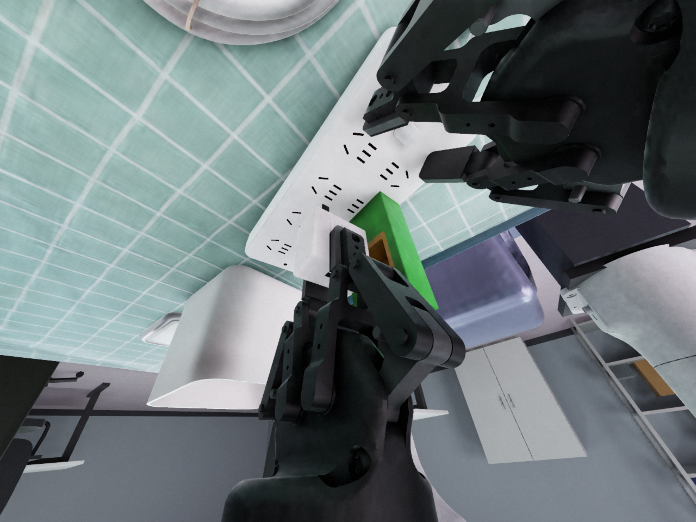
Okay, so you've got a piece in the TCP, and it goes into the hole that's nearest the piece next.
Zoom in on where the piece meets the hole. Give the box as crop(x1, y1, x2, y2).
crop(270, 210, 400, 340)
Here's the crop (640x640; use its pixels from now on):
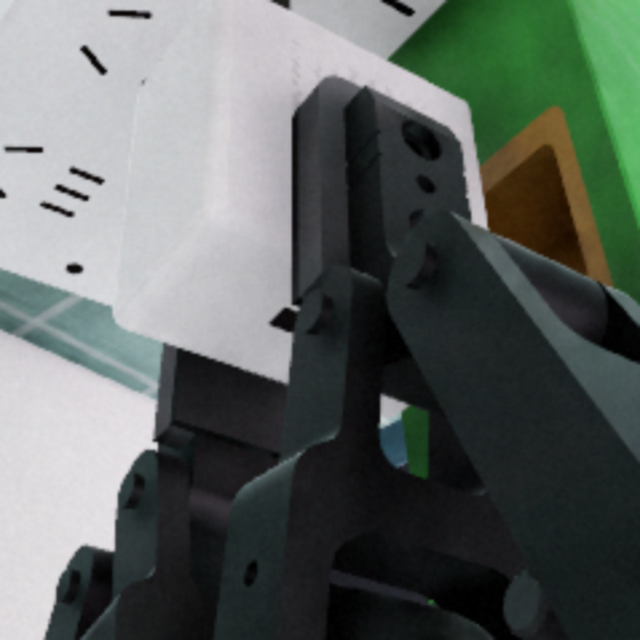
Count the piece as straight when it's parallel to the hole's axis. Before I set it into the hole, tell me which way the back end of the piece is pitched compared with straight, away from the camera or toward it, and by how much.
Away from the camera by 5°
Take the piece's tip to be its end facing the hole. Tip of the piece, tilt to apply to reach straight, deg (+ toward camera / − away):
-5°
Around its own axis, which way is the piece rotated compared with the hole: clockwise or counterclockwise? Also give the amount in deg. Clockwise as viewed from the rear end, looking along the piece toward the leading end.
0°
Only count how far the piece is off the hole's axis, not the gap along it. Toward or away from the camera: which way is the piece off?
Away from the camera
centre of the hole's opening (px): (513, 313)
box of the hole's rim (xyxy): [427, 138, 625, 503]
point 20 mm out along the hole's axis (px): (410, 270)
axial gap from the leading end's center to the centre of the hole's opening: 4.4 mm
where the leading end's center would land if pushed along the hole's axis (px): (455, 265)
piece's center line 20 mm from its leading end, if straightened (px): (335, 213)
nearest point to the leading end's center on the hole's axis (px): (492, 305)
